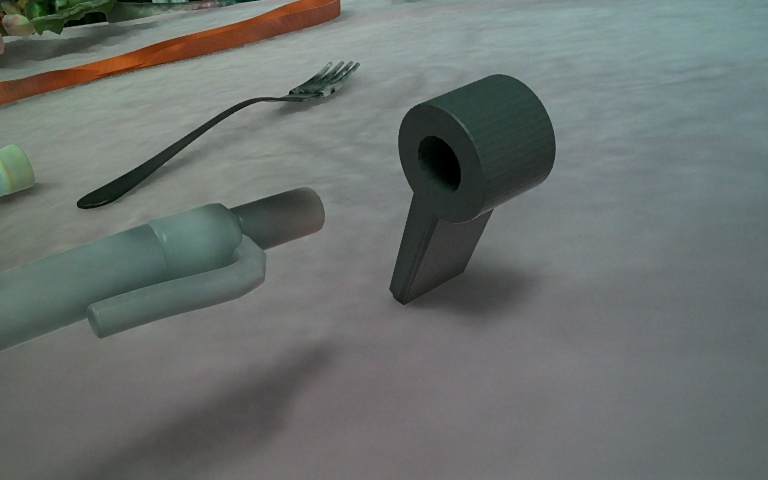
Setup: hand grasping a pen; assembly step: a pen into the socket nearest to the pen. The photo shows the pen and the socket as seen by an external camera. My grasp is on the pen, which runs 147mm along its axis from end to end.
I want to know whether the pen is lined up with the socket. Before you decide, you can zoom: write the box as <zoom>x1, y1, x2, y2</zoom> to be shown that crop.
<zoom>170, 0, 550, 380</zoom>
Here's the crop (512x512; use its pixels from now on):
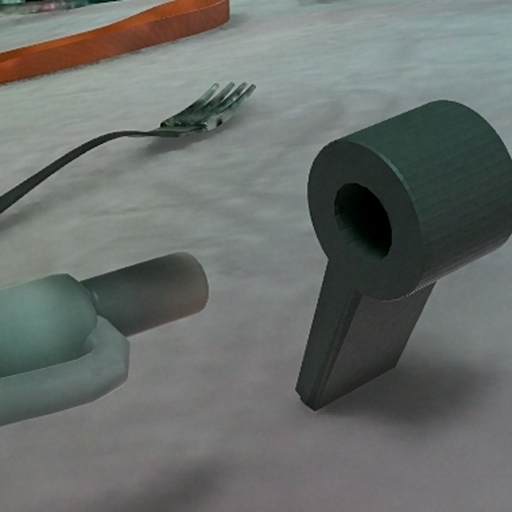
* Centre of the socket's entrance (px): [362, 222]
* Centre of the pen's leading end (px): [195, 279]
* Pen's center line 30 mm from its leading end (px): [31, 337]
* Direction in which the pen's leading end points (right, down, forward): [0.77, -0.31, 0.56]
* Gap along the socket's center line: 32.6 mm
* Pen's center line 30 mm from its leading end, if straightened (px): [34, 351]
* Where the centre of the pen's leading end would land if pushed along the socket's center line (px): [342, 214]
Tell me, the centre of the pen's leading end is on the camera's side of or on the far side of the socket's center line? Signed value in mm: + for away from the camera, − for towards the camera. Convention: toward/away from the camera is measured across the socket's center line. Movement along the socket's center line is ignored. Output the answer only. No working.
4.5
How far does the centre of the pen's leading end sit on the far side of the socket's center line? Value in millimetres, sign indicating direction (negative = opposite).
4.5
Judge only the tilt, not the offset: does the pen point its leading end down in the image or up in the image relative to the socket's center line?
Down
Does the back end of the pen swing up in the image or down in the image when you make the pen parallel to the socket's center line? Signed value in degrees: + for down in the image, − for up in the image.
4
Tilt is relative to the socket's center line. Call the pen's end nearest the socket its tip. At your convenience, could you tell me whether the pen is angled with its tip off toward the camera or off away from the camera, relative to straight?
Away
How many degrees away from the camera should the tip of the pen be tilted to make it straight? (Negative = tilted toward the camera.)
-2°
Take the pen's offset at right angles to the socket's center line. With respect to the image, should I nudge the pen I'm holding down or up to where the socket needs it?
down
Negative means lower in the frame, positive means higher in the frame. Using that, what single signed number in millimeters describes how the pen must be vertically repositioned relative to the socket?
-2.8 mm
